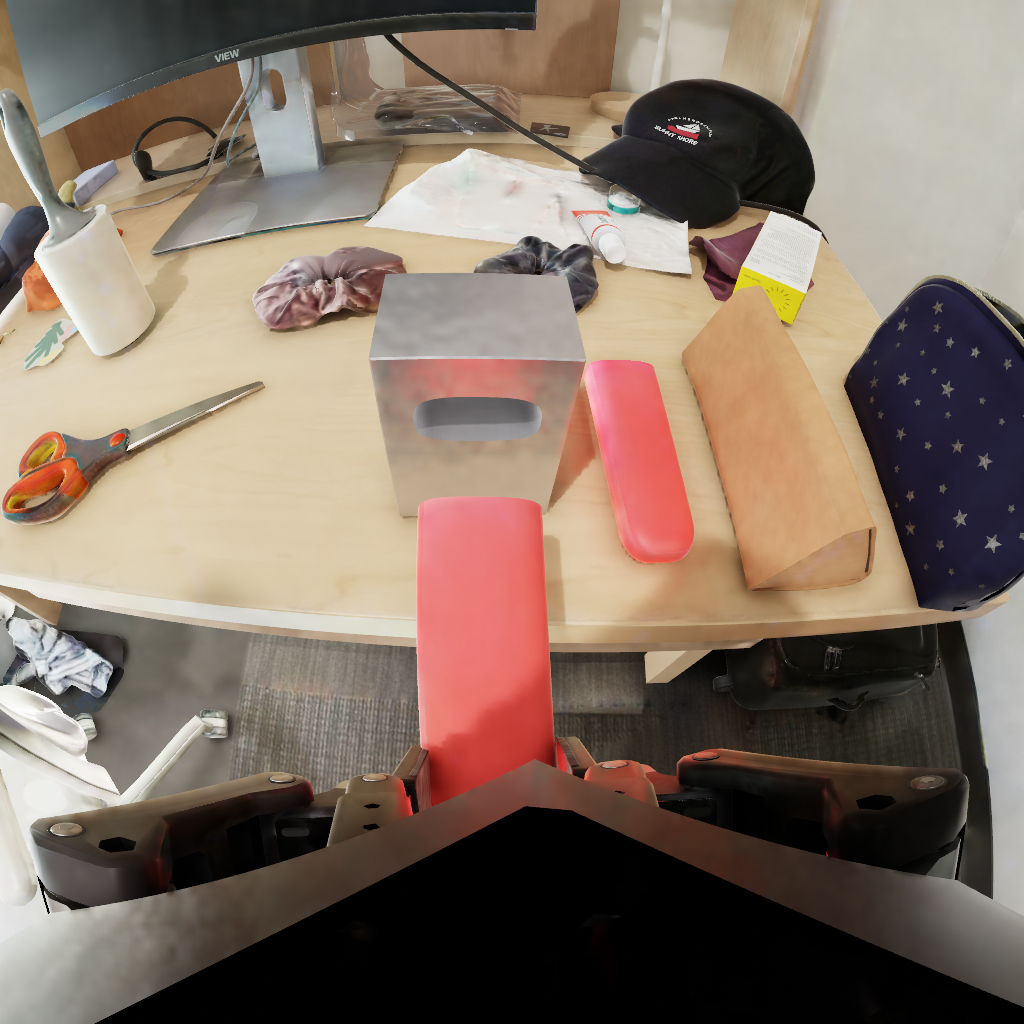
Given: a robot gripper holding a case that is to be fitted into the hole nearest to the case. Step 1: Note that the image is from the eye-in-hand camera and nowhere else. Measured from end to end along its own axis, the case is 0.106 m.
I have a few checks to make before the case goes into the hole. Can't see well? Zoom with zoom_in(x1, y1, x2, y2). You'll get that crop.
zoom_in(70, 280, 690, 900)
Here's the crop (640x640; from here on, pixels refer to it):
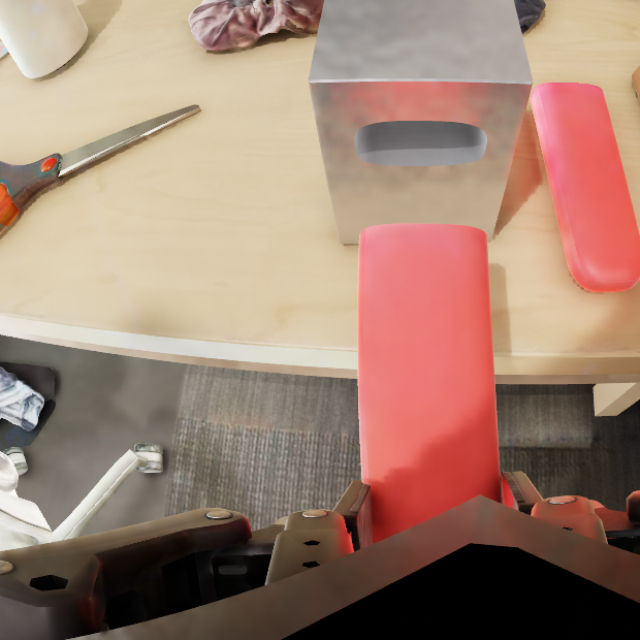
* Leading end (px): (423,240)
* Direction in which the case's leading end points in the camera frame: [-0.05, -0.84, 0.54]
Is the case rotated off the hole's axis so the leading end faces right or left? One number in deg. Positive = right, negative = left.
0
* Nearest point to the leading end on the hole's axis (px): (423,224)
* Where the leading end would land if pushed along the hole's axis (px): (421,161)
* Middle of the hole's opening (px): (420,144)
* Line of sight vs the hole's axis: 49°
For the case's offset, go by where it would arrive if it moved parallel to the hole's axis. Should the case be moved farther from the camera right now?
No
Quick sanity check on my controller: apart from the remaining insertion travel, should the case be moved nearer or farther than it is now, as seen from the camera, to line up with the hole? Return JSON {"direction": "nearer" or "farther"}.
{"direction": "nearer"}
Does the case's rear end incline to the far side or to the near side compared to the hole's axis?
Near side
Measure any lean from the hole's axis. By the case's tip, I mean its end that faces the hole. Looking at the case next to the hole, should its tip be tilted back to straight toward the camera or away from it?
Its tip should be tilted back toward the camera.
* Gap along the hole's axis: 33 mm
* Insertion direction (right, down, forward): [-0.06, -0.86, 0.50]
